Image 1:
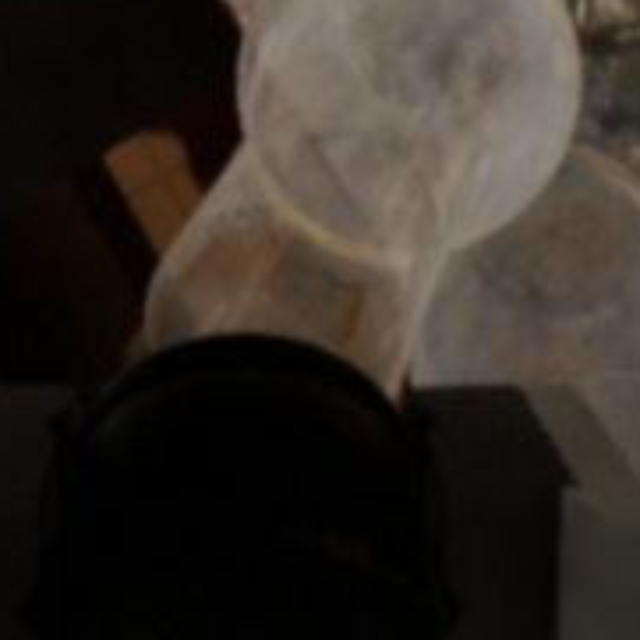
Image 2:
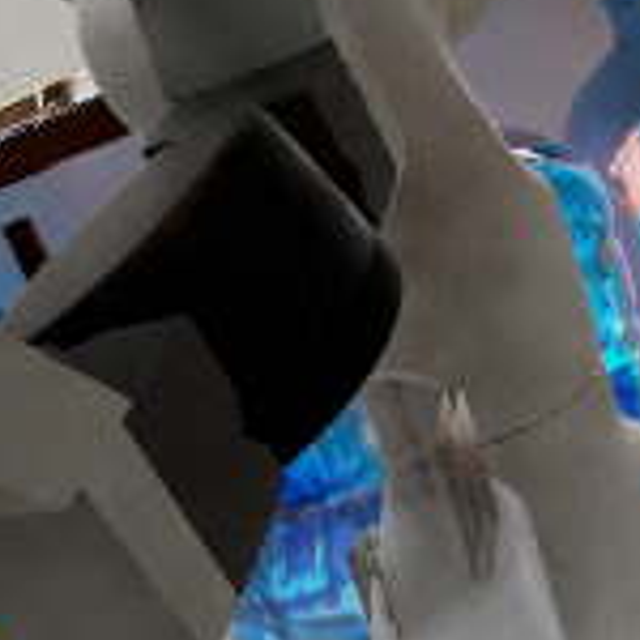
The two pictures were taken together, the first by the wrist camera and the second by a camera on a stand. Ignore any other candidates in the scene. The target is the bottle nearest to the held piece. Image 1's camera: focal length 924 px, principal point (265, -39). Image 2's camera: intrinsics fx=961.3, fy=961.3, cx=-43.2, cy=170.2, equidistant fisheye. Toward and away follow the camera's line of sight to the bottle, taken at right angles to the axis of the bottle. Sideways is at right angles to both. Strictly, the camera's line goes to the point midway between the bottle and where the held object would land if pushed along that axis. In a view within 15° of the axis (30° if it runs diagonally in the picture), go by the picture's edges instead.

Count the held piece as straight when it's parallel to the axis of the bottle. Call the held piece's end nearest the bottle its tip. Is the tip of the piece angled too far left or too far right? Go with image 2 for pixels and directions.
Too far right

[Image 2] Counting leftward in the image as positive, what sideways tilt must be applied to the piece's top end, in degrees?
-20°

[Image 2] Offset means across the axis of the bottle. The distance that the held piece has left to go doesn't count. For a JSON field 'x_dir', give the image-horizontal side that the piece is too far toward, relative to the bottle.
left

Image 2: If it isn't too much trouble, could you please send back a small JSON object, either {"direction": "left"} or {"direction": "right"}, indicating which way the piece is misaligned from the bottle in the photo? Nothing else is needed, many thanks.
{"direction": "left"}
